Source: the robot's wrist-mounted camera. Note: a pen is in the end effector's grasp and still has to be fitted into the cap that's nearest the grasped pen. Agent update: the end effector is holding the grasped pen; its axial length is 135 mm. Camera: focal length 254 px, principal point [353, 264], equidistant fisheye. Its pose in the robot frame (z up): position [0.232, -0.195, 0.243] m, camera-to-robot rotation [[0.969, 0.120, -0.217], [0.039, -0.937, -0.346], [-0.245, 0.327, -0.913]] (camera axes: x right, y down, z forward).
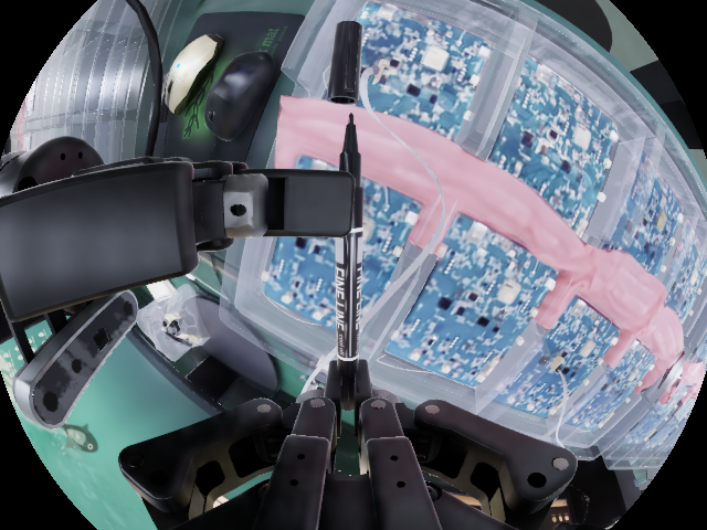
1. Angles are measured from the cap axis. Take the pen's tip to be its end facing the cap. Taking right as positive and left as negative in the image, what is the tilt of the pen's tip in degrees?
-3°
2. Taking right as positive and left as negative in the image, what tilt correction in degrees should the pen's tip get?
3°
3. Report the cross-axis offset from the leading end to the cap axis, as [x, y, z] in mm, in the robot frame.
[-3.1, 0.1, 0.8]
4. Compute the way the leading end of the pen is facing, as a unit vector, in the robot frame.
[-0.02, 1.00, 0.00]
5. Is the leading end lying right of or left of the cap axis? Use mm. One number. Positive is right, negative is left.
+3.2
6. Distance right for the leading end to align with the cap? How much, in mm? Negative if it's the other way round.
-3.2
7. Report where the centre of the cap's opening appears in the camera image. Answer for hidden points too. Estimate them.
[342, 100]
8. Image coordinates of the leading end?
[351, 112]
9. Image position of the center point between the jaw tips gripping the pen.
[348, 376]
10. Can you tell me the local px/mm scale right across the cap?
2.9
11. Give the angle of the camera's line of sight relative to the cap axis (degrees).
74
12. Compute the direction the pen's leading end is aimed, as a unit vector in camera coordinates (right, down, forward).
[0.02, -0.94, -0.34]
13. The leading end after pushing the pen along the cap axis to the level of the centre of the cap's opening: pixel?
[352, 100]
